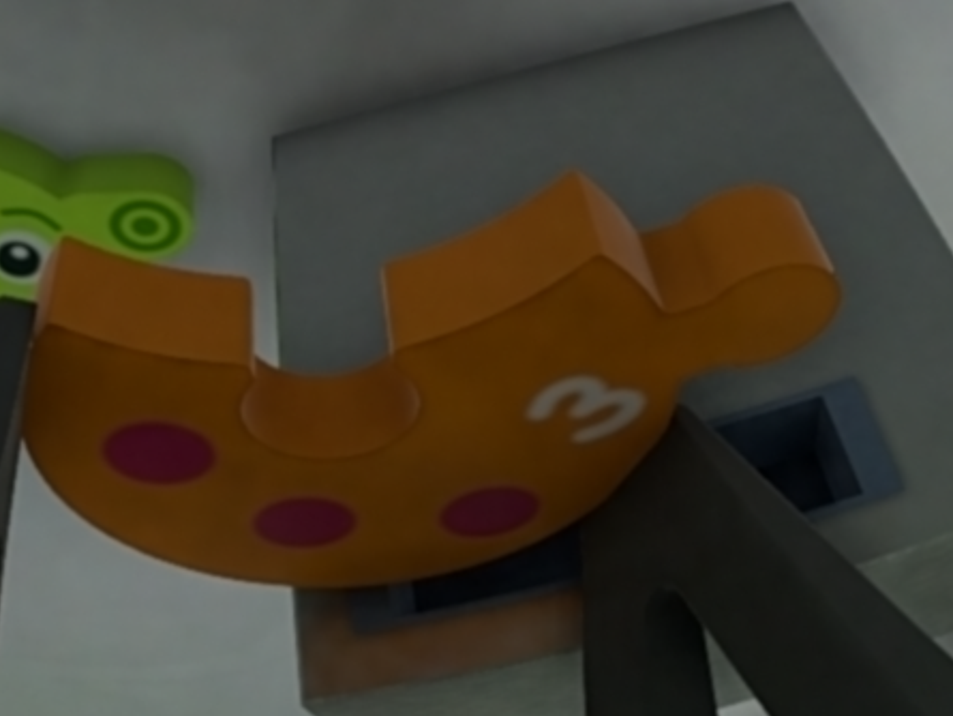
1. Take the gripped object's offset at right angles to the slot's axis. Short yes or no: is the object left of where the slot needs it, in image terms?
Yes
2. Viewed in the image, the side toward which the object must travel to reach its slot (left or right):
Right
